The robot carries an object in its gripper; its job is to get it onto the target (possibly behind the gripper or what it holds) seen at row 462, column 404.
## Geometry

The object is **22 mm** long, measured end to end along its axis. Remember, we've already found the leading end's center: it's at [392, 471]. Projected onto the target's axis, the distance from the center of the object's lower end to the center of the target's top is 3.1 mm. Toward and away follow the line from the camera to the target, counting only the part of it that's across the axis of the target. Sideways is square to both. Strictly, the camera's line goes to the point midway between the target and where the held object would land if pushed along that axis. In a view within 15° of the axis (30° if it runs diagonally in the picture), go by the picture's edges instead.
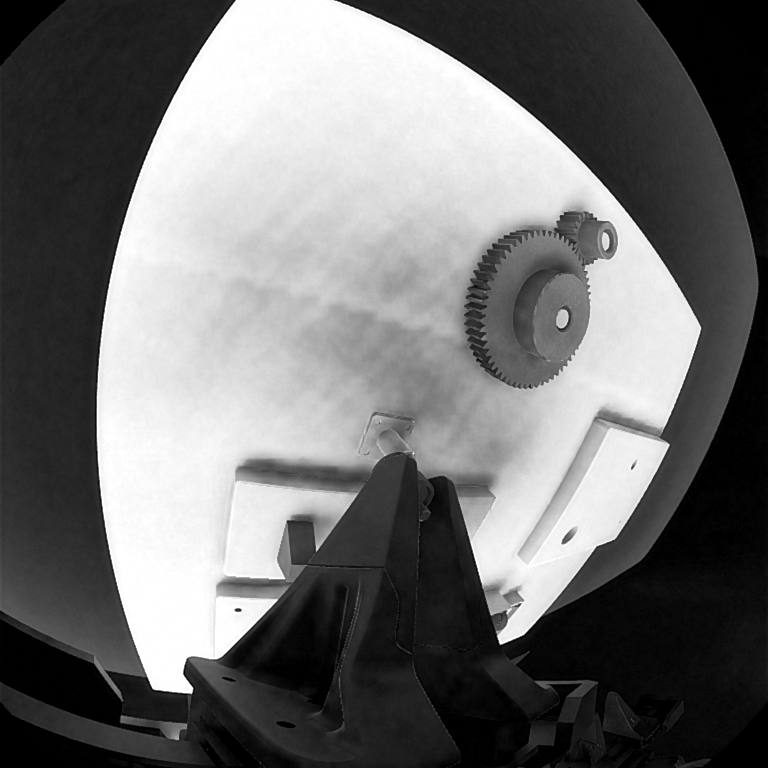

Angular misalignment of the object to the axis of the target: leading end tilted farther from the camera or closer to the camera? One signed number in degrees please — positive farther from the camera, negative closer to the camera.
0

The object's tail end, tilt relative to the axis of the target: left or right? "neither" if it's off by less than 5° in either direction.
neither
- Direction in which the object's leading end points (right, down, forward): [-0.36, -0.35, 0.86]
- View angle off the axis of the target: 43°
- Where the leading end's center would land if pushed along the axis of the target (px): [389, 465]
